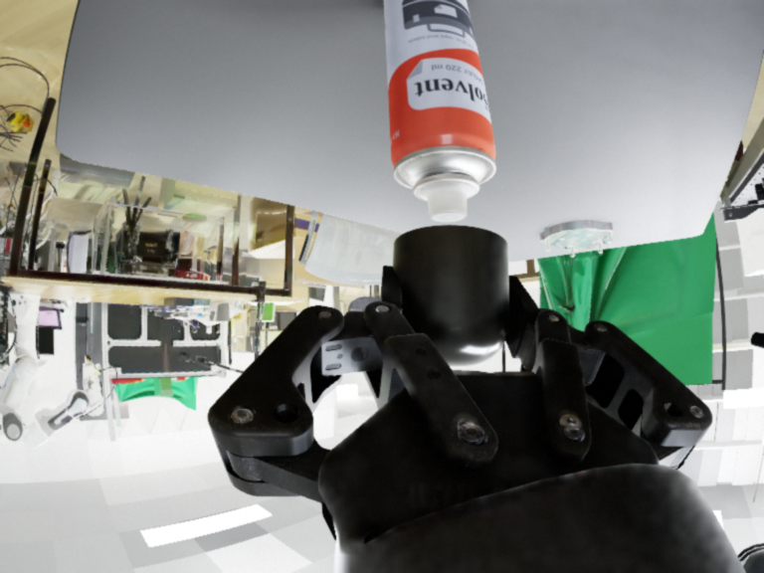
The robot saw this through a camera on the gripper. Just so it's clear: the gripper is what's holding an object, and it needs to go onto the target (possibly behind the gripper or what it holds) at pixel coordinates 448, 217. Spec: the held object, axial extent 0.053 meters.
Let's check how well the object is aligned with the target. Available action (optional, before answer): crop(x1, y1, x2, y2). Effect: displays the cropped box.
crop(290, 140, 540, 390)
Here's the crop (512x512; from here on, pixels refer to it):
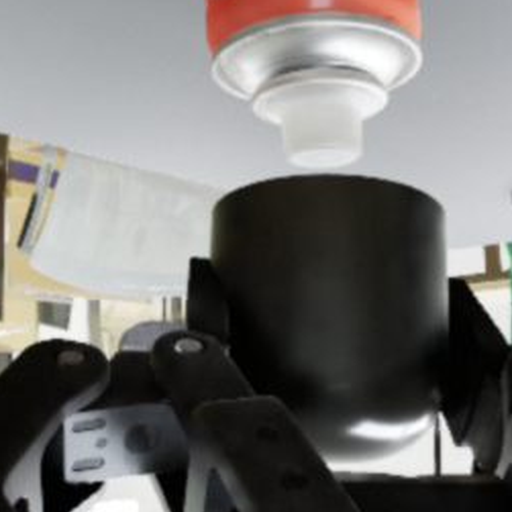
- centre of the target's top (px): (324, 158)
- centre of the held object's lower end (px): (328, 219)
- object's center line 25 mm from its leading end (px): (327, 330)
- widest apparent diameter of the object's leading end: 234 px
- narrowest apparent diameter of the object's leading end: 81 px
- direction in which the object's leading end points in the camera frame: [0.06, -0.97, 0.23]
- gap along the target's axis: 1.52 cm
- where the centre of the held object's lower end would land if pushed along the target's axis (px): (324, 153)
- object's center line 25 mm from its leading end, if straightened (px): (334, 332)
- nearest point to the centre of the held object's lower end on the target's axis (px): (328, 222)

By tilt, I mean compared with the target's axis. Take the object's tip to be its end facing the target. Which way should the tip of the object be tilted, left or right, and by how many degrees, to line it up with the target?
Left, 4 degrees

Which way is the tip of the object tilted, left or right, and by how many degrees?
Right, 4 degrees

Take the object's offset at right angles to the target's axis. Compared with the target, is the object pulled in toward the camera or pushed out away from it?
Pulled in

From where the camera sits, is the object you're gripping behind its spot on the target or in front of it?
In front

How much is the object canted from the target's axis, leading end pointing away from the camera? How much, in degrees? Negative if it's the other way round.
8
